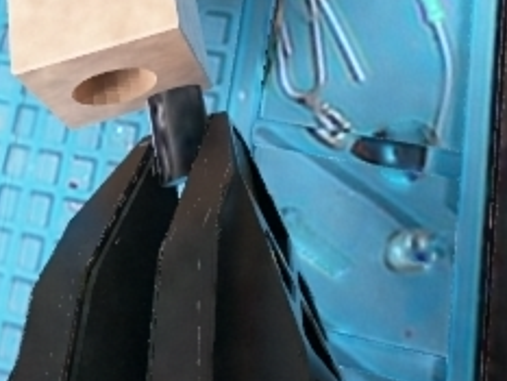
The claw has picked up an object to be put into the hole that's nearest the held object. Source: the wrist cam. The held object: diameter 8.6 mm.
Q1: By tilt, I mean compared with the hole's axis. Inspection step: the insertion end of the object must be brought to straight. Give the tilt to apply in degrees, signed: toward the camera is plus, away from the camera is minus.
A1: -11°
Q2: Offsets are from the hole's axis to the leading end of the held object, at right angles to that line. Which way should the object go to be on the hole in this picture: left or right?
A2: left
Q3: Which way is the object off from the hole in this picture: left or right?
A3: right
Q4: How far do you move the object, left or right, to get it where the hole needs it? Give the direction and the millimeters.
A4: 9 mm left
